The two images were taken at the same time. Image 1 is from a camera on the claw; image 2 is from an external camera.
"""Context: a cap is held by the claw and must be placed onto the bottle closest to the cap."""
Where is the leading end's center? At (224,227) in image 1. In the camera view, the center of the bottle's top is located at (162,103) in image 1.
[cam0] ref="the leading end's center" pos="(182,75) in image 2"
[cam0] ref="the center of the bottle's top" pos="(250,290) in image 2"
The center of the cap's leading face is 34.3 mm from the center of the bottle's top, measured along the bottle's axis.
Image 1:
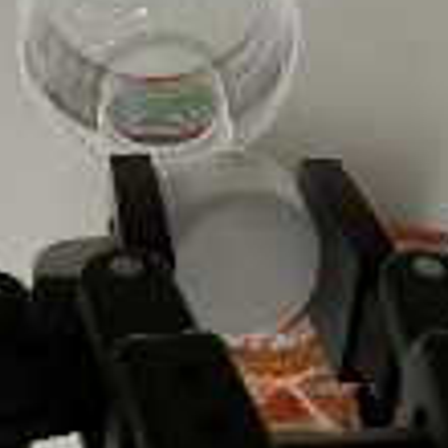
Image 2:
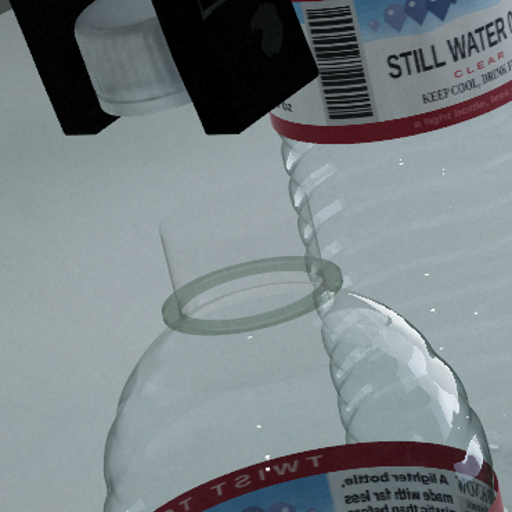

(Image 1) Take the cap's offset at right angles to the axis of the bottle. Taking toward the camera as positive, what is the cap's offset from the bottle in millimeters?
-7.2 mm

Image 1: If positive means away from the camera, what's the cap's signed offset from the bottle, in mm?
+7.2 mm

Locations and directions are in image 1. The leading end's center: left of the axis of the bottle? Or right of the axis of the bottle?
Right

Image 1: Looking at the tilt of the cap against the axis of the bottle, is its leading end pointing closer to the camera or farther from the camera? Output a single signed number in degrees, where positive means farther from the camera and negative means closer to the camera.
6

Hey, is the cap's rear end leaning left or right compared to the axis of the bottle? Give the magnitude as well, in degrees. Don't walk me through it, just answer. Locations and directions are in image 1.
Right, 5 degrees

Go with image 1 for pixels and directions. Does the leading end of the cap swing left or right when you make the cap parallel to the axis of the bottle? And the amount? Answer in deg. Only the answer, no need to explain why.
Right, 5 degrees
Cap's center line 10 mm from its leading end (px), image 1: (233,256)
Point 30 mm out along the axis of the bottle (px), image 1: (166,182)
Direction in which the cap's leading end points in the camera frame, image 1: [-0.02, -0.44, 0.90]
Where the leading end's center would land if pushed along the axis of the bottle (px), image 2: (228,271)
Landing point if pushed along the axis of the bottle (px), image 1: (211,131)
